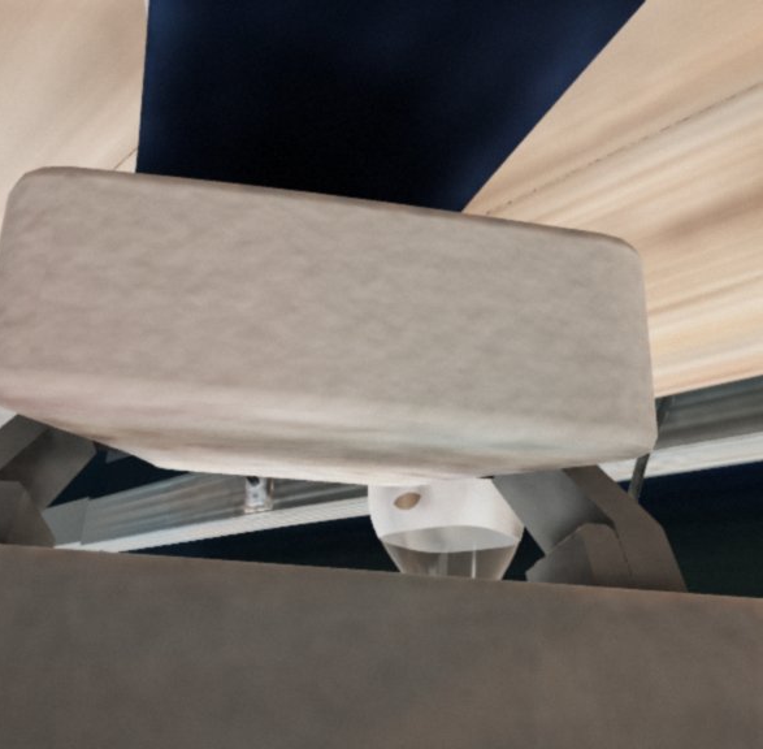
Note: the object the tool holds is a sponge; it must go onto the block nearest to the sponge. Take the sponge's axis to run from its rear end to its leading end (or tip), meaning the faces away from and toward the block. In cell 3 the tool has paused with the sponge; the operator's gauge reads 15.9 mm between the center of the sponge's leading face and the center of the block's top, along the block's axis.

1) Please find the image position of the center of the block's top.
[286, 221]

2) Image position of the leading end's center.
[306, 339]

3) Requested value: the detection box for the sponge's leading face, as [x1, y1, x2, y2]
[17, 164, 636, 401]

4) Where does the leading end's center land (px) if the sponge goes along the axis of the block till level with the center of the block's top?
[307, 277]

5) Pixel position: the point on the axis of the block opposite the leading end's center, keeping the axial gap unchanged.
[283, 289]

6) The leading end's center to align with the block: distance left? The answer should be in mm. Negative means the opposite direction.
4.7

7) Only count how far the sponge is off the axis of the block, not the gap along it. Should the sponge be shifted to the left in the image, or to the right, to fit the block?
It should be shifted to the left.

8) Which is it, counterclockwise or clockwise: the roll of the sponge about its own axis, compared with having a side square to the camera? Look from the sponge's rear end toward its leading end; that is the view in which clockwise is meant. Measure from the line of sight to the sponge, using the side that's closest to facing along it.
clockwise

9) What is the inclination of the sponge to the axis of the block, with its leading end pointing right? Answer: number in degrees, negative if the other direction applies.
2

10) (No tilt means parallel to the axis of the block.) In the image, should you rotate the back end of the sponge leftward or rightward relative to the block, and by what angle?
Rightward, 2°

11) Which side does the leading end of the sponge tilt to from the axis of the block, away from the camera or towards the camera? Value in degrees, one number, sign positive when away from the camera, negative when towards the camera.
-14

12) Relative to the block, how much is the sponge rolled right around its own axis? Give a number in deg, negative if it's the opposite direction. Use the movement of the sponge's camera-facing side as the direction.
-14

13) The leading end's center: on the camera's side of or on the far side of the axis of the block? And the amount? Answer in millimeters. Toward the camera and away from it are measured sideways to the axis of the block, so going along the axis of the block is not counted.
17.4 mm to the far side

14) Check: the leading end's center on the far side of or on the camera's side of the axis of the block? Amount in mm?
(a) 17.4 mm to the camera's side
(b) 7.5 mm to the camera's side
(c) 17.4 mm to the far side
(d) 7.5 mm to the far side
c
